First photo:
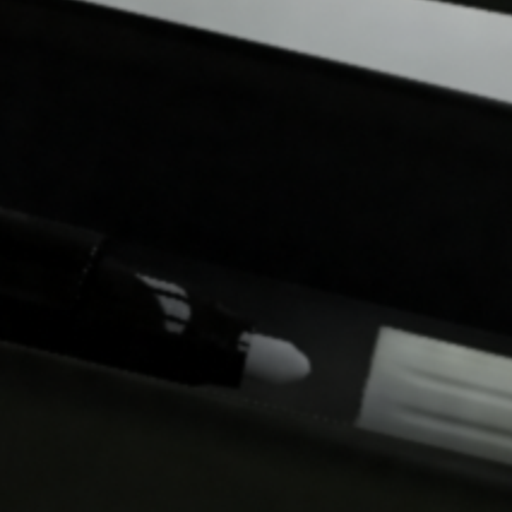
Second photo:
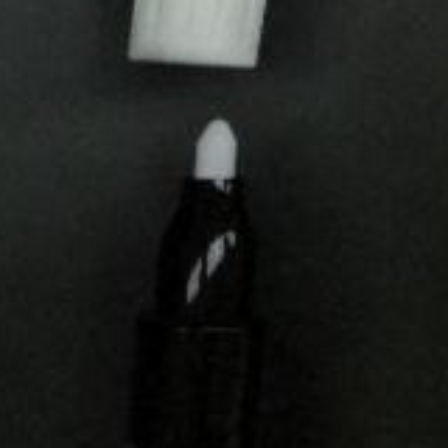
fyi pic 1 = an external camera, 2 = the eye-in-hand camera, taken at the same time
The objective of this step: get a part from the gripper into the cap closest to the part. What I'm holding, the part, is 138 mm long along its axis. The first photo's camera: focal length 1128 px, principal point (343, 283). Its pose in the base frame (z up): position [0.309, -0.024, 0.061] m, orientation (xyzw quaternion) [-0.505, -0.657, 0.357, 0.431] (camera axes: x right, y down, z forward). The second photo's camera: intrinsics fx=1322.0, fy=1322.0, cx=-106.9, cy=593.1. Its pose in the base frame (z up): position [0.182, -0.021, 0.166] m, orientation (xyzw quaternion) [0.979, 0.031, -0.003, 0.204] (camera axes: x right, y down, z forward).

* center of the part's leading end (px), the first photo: (310, 370)
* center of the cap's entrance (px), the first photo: (362, 393)
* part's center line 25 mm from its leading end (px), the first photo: (49, 304)
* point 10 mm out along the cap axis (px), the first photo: (262, 368)
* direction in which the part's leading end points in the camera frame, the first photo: [0.97, 0.25, 0.04]
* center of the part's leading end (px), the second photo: (219, 118)
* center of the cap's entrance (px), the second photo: (190, 63)
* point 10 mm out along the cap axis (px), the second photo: (177, 160)
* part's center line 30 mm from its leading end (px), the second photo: (196, 393)
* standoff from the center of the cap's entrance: 5.2 mm
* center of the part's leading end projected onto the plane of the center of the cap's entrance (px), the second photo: (226, 66)
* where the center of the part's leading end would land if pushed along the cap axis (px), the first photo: (364, 384)

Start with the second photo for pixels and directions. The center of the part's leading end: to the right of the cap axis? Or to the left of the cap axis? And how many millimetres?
right, 3.8 mm

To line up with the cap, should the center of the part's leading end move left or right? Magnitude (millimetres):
left, 3.8 mm

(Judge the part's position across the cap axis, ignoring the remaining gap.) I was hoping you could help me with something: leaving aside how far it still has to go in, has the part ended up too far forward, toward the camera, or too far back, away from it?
forward

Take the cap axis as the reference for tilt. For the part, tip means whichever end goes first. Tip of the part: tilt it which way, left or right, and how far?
4° to the right

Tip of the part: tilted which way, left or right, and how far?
4° to the left

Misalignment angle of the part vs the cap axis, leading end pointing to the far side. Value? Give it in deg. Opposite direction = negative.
1
